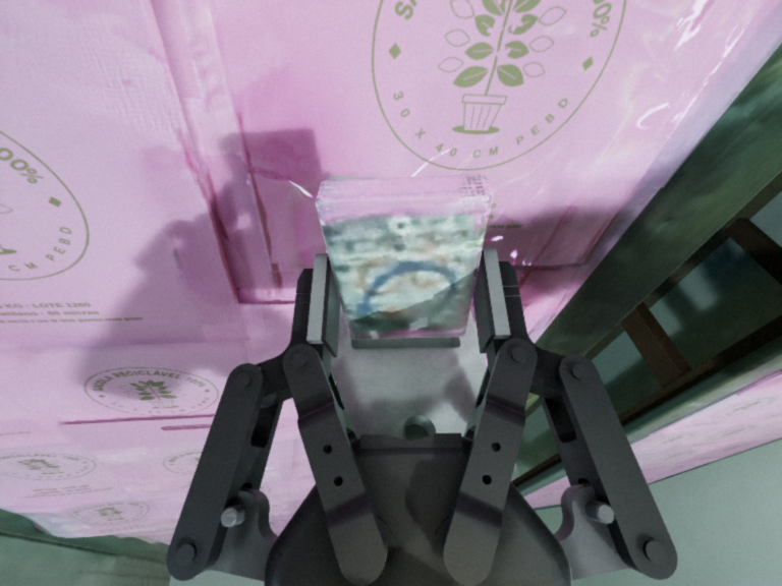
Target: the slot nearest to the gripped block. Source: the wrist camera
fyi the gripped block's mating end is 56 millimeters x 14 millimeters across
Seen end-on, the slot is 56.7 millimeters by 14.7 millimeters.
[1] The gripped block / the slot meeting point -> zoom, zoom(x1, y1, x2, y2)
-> zoom(270, 120, 540, 390)
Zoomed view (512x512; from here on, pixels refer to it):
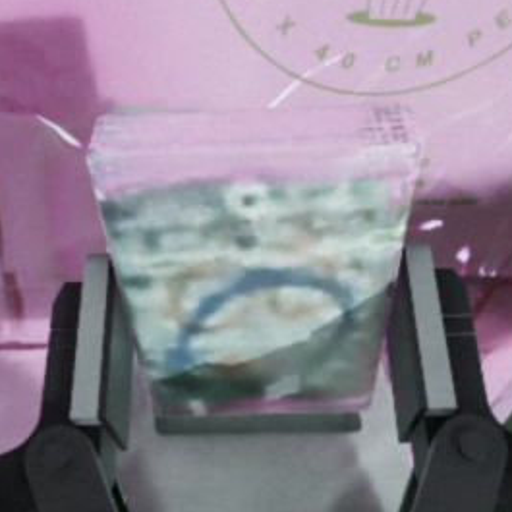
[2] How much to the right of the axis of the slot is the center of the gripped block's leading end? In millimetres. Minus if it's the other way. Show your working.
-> Leading end at [260, 395], slot at [258, 410]
Gap along the axis ≈ 9.2 mm
Pushed straight in, it lands at [255, 414]
Its miss has a component of 2.1 px to the left
Scale that way ≈ 3.7 px/mm
Offset = 2.1 / 3.7 = 0.6 mm
=> -0.6
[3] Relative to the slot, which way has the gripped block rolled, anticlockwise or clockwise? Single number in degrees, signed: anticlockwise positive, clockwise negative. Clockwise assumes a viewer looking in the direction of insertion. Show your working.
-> Across its leading end, its midline runs from [154, 398] to [367, 392]
Matched to the slot, that would run from [154, 406] to [365, 384]
So it's rolled about 5° clockwise
=> -5
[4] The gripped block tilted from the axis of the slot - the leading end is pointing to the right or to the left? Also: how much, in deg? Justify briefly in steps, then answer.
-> Leading end at [260, 395]
50 mm back along its center line: [256, 257]
If it were straight, that would be at [300, 258]
The difference has a component of 42.4 px to the left
At about 4.9 px/mm, that's 42.4 / 4.9 = 8.7 mm
Its back end leans asin(8.7 / 50) = 10° that way, so its leading end points to the right
=> 10° right
